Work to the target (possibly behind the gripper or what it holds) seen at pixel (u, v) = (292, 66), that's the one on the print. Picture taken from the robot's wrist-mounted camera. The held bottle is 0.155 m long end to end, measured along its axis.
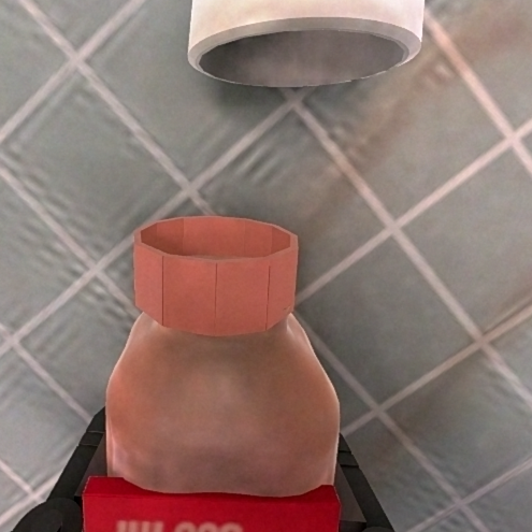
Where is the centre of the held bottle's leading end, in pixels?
(215,232)

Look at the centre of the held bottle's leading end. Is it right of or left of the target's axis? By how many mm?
14 mm left

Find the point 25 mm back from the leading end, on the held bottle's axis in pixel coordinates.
(211,335)

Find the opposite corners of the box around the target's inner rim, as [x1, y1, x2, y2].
[201, 28, 404, 85]

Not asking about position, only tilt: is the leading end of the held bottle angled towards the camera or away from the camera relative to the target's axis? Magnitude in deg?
0.6° away

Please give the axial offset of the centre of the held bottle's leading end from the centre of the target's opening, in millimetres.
35

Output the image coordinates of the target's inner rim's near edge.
(310,28)

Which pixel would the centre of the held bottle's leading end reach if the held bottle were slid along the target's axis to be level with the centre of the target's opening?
(221,64)

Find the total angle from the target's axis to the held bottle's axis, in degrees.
0.7
